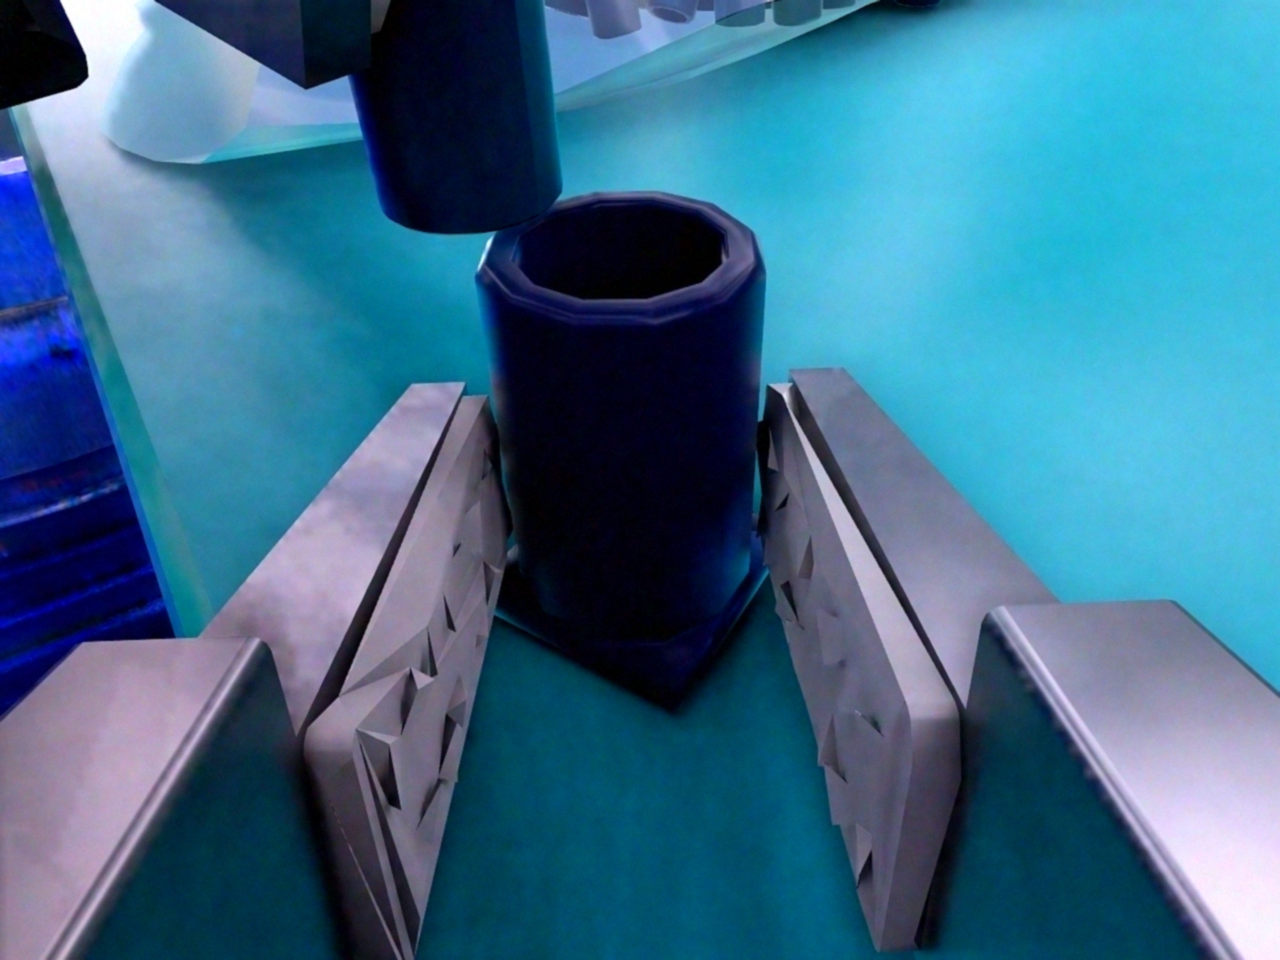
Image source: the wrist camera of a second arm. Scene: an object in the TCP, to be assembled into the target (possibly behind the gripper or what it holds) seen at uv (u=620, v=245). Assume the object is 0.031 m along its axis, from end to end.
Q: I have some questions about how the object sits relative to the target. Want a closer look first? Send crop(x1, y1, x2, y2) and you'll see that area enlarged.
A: crop(80, 0, 860, 780)
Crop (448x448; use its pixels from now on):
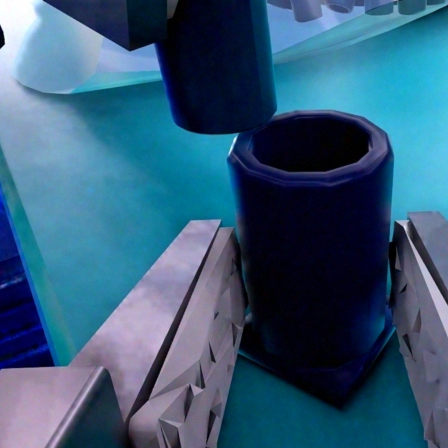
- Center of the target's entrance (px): (310, 140)
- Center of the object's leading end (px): (226, 114)
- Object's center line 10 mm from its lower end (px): (210, 24)
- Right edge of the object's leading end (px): (277, 109)
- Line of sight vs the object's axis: 68°
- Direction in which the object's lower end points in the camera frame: [0.04, 0.76, 0.65]
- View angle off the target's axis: 64°
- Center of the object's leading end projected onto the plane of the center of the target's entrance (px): (227, 123)
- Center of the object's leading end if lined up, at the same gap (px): (310, 131)
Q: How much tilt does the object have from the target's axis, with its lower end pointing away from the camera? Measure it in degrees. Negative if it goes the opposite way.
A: -1
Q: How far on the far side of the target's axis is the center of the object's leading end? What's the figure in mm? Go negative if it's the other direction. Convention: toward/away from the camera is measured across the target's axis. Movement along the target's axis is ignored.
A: +6.5
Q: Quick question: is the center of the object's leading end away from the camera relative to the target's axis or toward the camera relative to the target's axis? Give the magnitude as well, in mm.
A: Away, 6.5 mm
